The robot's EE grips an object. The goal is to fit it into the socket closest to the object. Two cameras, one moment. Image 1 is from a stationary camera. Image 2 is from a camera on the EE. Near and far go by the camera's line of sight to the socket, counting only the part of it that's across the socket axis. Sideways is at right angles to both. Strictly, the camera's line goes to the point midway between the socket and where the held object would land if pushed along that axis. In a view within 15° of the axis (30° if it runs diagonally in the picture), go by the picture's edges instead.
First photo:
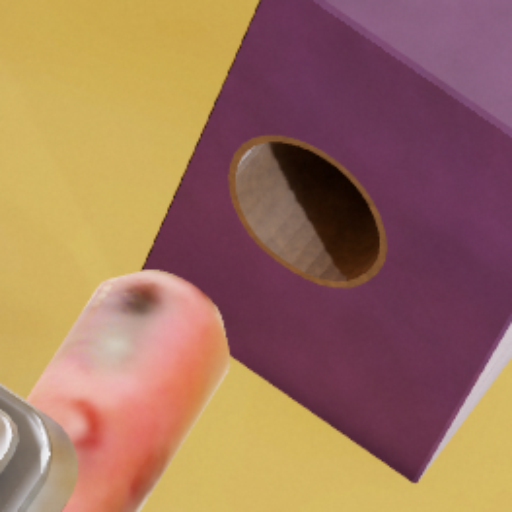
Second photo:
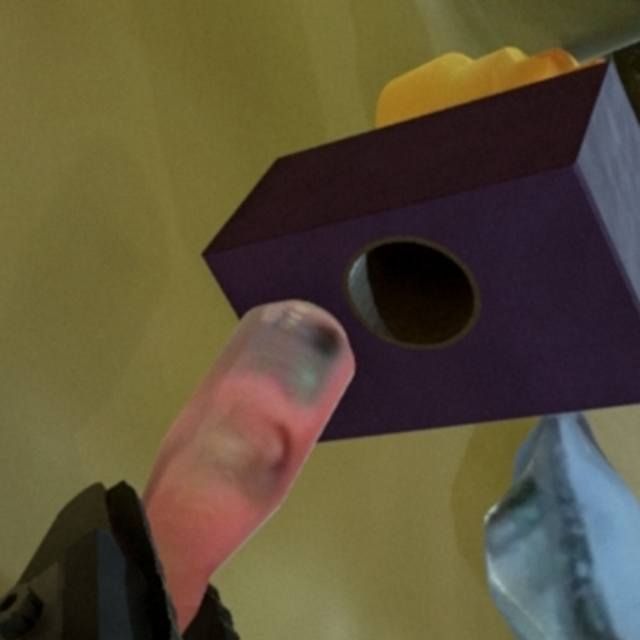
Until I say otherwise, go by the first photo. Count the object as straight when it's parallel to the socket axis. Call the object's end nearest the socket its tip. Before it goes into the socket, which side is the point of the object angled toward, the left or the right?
It's angled toward the left.
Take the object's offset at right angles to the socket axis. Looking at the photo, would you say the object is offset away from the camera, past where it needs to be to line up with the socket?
Yes
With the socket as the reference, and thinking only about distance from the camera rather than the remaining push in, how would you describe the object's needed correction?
Closer to the camera
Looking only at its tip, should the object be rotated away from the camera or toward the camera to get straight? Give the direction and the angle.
Away from the camera, 7°
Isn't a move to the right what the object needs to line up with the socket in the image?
Yes
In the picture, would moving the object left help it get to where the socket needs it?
No
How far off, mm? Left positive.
5.7 mm
